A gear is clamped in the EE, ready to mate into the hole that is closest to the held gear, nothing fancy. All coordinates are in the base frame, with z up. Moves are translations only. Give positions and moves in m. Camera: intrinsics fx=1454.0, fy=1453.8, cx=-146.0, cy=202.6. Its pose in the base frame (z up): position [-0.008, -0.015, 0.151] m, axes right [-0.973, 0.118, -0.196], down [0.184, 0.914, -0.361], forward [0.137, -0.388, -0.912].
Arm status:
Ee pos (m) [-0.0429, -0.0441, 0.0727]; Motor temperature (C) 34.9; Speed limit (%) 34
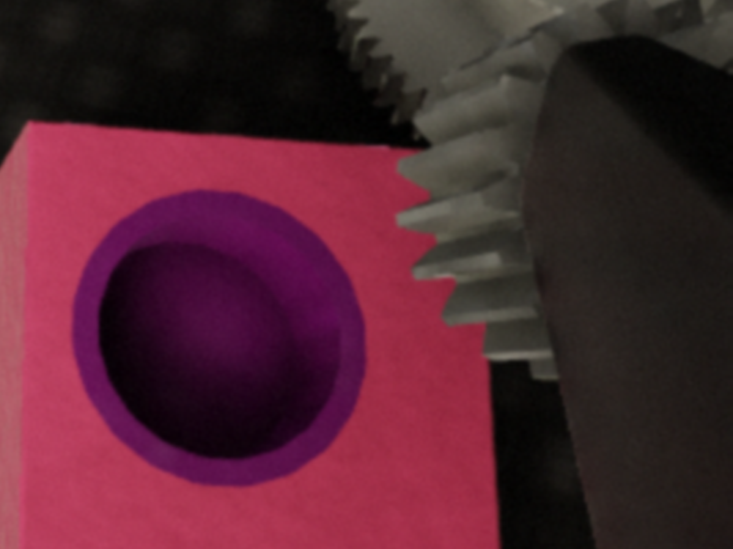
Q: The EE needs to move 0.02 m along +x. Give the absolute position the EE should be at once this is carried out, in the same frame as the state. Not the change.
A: [-0.0229, -0.0441, 0.0727]

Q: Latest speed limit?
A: 34%

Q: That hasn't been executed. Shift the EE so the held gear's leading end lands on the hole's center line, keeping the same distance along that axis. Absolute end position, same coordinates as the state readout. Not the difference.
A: [-0.0392, -0.0459, 0.0740]
